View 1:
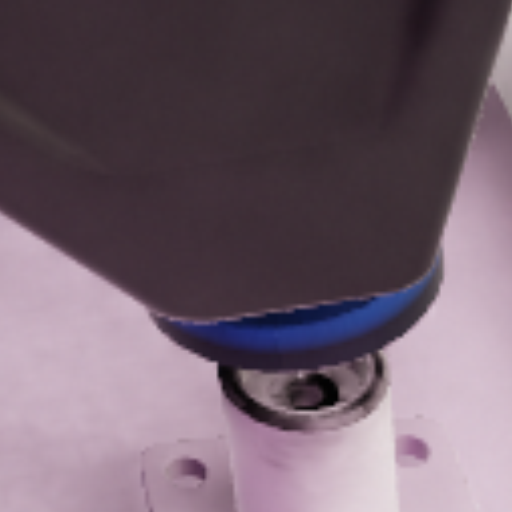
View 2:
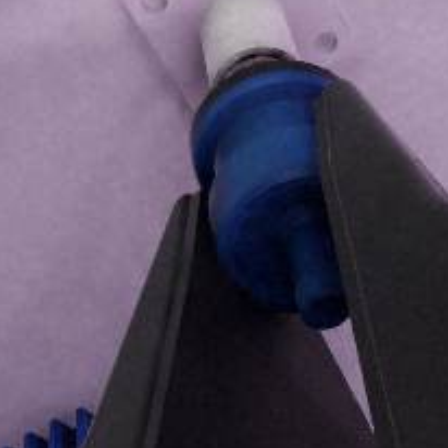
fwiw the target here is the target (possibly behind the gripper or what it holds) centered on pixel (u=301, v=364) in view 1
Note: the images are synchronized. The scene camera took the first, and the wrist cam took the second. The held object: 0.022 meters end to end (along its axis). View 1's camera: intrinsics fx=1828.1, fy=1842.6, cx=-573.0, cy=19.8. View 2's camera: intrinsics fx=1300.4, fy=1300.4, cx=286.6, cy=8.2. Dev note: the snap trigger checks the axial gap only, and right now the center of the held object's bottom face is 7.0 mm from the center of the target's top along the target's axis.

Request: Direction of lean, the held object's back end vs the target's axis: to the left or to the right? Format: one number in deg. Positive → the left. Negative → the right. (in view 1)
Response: 5
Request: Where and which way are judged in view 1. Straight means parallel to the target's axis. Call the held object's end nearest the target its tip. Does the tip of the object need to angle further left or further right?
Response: Further left
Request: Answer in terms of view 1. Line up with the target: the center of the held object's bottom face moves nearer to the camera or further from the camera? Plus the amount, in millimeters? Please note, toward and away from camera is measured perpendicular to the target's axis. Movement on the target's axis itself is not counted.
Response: 0 mm
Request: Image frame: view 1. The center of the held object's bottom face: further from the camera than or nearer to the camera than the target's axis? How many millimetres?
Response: 0 mm
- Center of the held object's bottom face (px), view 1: (287, 274)
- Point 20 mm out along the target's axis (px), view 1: (272, 72)
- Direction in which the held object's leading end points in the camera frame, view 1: [0.40, 0.78, 0.48]
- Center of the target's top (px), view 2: (260, 92)
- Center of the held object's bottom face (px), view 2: (276, 132)
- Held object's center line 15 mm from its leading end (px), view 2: (308, 247)
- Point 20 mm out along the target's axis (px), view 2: (294, 216)
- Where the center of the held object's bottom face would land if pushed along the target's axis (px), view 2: (265, 93)
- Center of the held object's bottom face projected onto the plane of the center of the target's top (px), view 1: (297, 369)
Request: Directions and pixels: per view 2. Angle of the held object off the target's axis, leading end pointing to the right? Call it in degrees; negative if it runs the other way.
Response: 0
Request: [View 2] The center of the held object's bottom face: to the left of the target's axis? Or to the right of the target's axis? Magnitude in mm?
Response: 0 mm
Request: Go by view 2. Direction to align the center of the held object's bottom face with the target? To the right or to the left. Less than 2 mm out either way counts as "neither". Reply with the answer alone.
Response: neither
